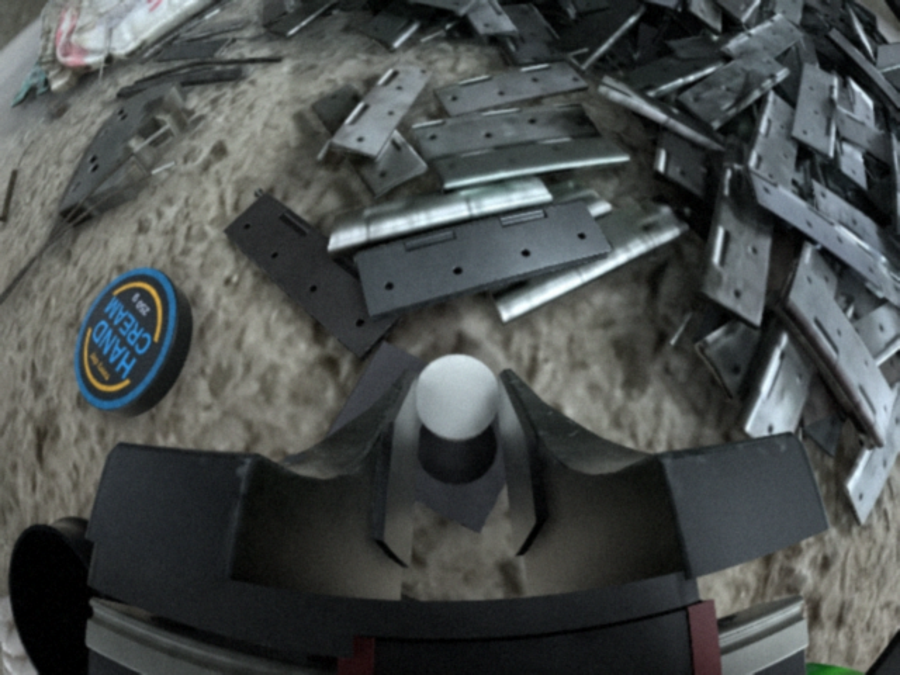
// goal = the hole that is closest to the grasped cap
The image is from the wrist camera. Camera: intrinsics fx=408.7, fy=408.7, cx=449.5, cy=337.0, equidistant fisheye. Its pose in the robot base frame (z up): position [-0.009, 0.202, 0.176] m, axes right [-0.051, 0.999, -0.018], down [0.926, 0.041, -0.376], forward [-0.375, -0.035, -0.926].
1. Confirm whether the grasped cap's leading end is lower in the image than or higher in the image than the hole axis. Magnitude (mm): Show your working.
Leading end at (457, 401), hole at (456, 442)
Gap along the axis ≈ 5.5 mm
Pushed straight in, it lands at (457, 405)
Its miss has a component of 37.2 px up in the image
Scale that way ≈ 2.53 px/mm
Offset = 37.2 / 2.53 = 14.7 mm
Answer: higher, 14.7 mm

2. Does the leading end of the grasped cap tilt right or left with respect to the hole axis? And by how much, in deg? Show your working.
Leading end at (457, 401)
10 mm back along its center line: (456, 397)
If it were straight, that would be at (457, 395)
The difference has a component of 0.3 px left
At about 2.82 px/mm, that's 0.3 / 2.82 = 0.1 mm
Its tail end leans asin(0.1 / 10) = 1° that way, so its leading end points right
Answer: right, 1°

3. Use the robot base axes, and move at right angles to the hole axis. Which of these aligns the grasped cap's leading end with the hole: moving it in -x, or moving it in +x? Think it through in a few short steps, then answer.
Move right ≈ -0.4 mm, along [-0.05, 1.00, 0.00]
Move down in the image ≈ 14.7 mm, along [1.00, 0.05, 0.00]
x: -0.4 × -0.05 + 14.7 × 1.0 = 14.7 mm
Answer: +x

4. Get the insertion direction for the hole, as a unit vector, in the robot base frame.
[0.00, 0.00, -1.00]

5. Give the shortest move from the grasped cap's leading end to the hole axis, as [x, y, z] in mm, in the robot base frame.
[14.7, 0.3, 0.0]

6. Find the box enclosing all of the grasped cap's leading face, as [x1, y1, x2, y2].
[418, 363, 496, 440]

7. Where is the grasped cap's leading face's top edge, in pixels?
(456, 363)

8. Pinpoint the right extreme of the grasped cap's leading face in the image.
(496, 401)

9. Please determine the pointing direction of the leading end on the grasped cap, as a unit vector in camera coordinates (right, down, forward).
[0.03, 0.30, 0.95]

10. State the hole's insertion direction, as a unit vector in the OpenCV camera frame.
[0.02, 0.38, 0.93]

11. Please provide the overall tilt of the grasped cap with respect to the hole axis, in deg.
5°
